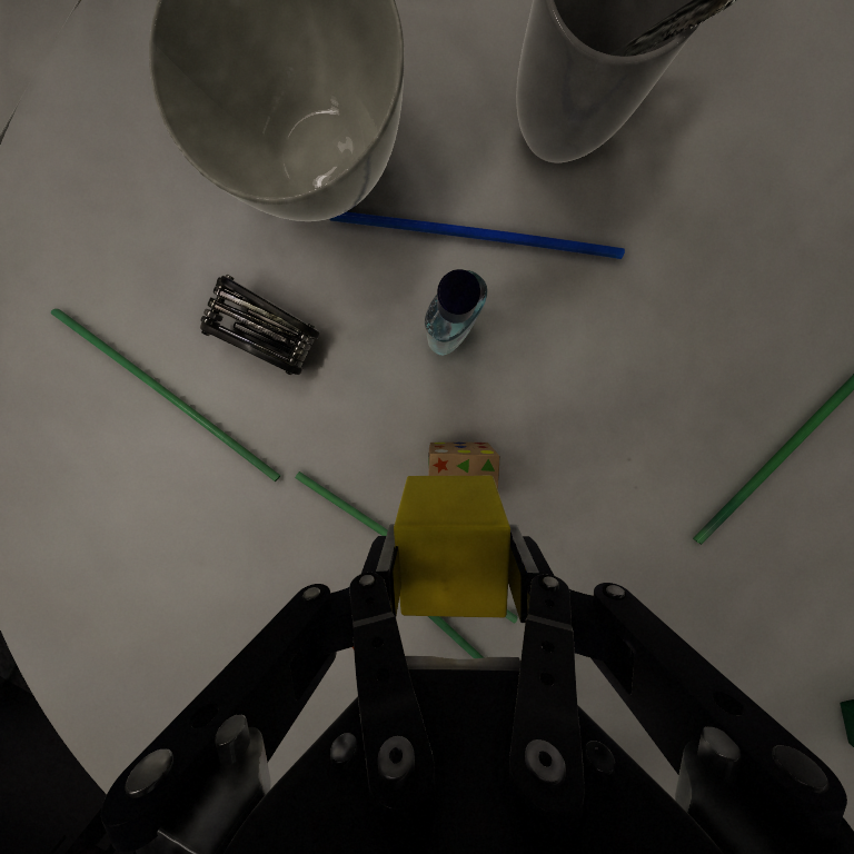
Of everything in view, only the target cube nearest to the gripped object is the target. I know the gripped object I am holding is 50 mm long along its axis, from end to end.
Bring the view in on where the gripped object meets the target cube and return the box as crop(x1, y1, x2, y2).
crop(380, 380, 580, 580)
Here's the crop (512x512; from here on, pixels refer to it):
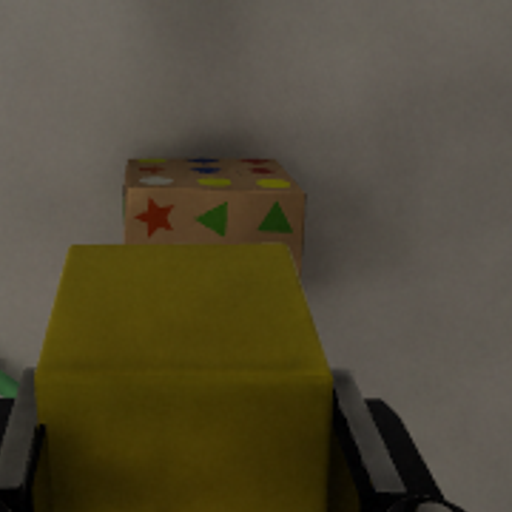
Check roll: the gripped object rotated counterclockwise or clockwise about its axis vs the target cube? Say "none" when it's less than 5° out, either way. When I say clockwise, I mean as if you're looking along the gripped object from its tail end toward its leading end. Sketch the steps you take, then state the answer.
Across its leading end, its midline runs from (73, 337) to (286, 337)
Matched to the target cube, that would run from (73, 332) to (286, 342)
So it's rolled about 3° counterclockwise
Answer: none
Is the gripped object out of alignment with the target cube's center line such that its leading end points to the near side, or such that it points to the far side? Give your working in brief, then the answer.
Leading end at (179, 337)
30 mm back along its center line: (181, 423)
If it were straight, that would be at (184, 398)
The difference has a component of 25.4 px to the far side
At about 4.85 px/mm, that's 25.4 / 4.85 = 5.2 mm
Its tail end leans asin(5.2 / 30) = 10° that way, so its leading end points to the near side
Answer: near side
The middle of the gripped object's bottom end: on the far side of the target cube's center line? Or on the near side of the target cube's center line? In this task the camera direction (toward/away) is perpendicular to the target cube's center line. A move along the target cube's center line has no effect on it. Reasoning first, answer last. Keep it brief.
Leading end at (179, 337), target cube at (212, 277)
Gap along the axis ≈ 55.4 mm
Pushed straight on, it lands at (172, 263)
Its miss has a component of 19.6 px to the near side
Scale that way ≈ 3.22 px/mm
Offset = 19.6 / 3.22 = 6.1 mm
Answer: near side
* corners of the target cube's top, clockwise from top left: (126, 187), (307, 193), (297, 365), (121, 358)
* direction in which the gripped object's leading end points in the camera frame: [0.05, -0.30, 0.95]
